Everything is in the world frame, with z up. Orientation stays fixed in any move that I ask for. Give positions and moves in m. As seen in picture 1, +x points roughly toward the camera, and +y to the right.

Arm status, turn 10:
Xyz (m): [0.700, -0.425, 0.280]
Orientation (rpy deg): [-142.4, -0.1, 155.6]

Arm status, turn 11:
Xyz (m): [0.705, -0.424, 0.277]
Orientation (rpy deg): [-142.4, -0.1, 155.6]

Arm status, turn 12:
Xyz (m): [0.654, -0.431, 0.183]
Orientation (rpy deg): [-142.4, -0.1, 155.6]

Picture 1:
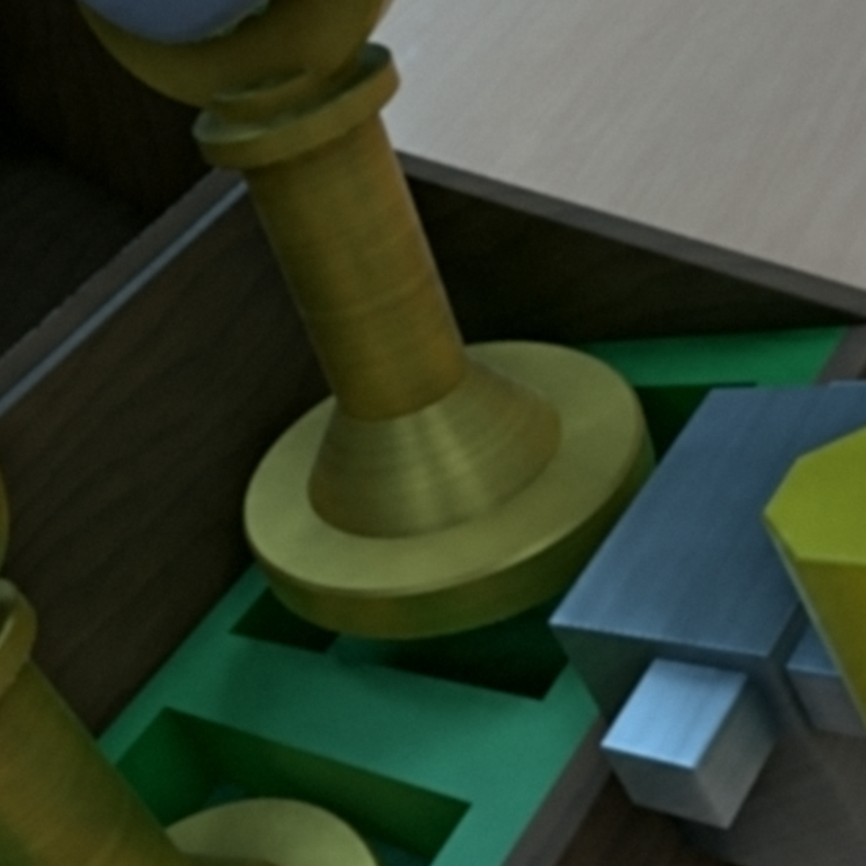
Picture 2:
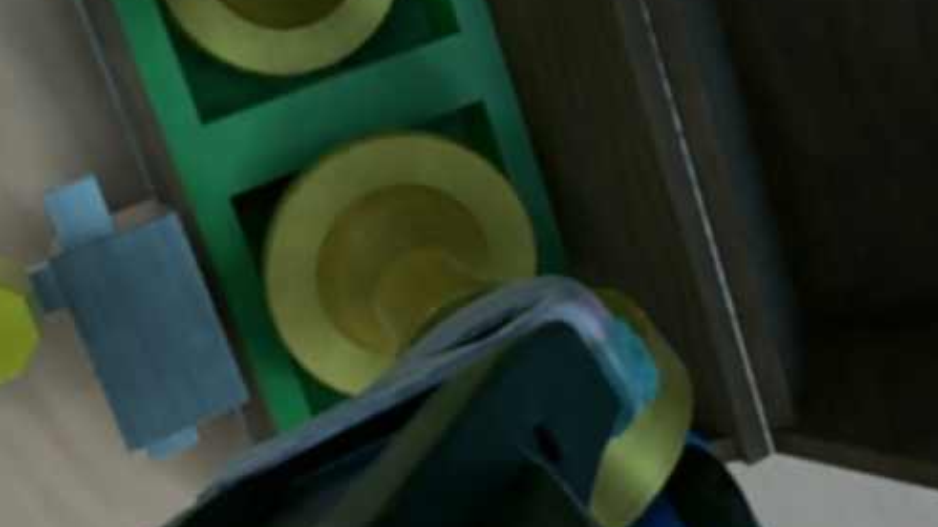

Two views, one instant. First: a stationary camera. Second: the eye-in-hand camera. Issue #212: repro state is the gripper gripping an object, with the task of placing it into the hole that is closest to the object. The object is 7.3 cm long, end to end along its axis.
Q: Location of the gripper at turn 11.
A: [0.705, -0.424, 0.277]

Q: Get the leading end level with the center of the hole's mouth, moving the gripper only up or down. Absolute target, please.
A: [0.654, -0.431, 0.177]

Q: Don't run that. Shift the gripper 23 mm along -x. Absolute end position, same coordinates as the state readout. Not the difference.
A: [0.631, -0.431, 0.183]
